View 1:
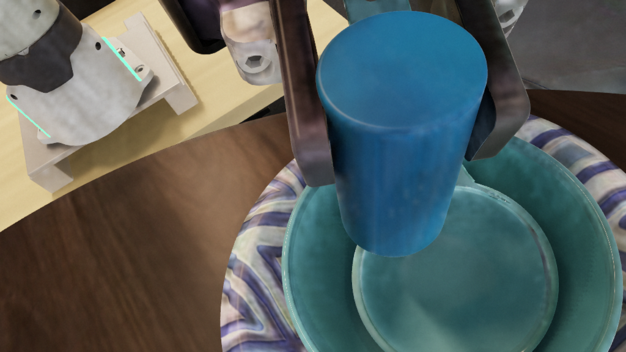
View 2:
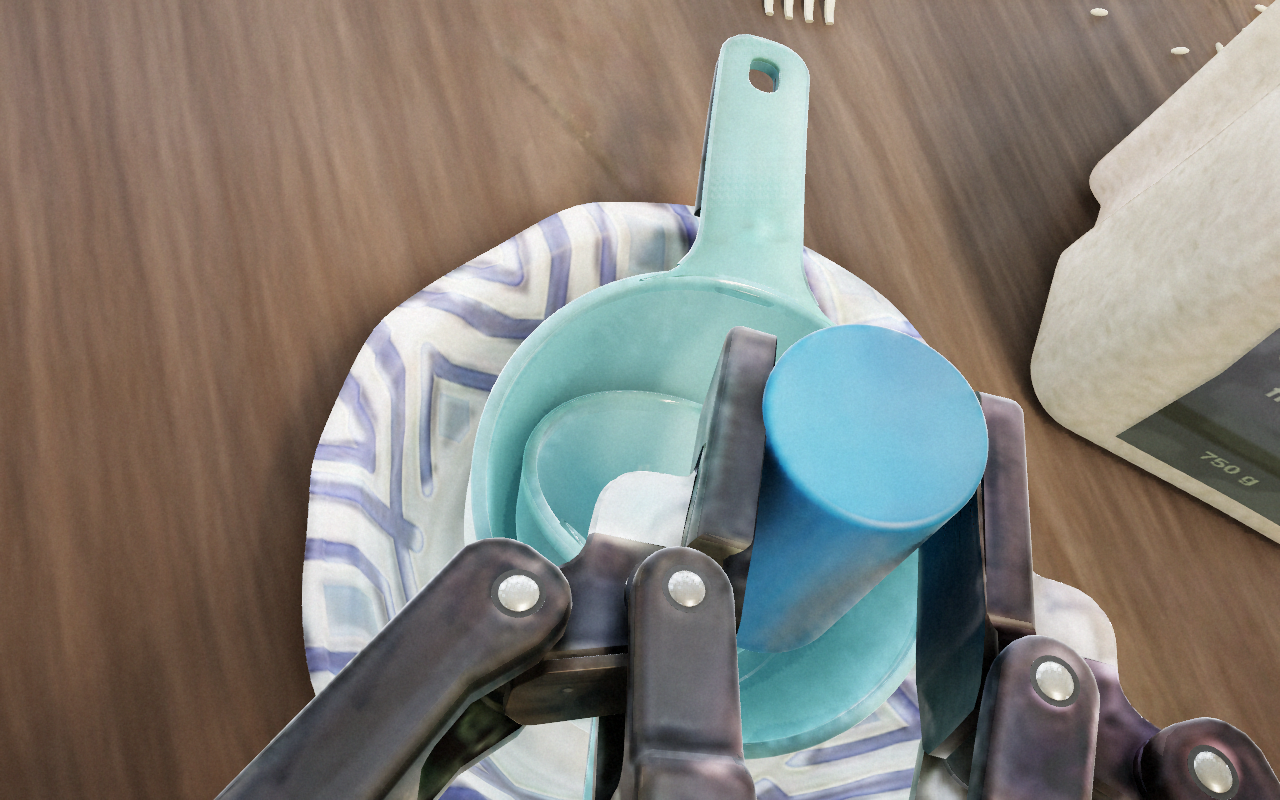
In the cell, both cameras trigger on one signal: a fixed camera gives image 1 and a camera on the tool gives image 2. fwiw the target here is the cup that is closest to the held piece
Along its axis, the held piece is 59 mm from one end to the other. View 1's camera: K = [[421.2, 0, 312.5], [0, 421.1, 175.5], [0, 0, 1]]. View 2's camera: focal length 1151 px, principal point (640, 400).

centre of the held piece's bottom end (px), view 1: (391, 210)
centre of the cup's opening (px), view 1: (431, 245)
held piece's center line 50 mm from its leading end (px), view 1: (396, 99)
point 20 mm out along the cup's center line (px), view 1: (429, 212)
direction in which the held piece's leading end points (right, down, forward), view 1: [0.14, 0.51, 0.85]
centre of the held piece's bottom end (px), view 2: (761, 569)
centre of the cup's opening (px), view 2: (725, 493)
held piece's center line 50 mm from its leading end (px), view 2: (857, 449)
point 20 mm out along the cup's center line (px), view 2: (765, 457)
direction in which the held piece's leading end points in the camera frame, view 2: [-0.17, 0.46, 0.87]
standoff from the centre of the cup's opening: 2.3 mm
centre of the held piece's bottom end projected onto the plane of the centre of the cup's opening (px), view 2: (756, 572)
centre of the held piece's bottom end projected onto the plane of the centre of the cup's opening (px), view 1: (392, 213)

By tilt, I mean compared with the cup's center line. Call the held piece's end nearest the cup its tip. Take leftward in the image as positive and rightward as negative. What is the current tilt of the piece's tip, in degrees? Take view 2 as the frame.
-5.4°

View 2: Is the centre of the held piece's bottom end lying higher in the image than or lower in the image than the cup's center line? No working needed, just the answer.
lower

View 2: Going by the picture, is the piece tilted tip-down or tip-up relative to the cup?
tip-down

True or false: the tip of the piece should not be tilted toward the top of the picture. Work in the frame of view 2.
False

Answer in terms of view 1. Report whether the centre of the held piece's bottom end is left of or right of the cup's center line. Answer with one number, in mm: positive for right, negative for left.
-9.6
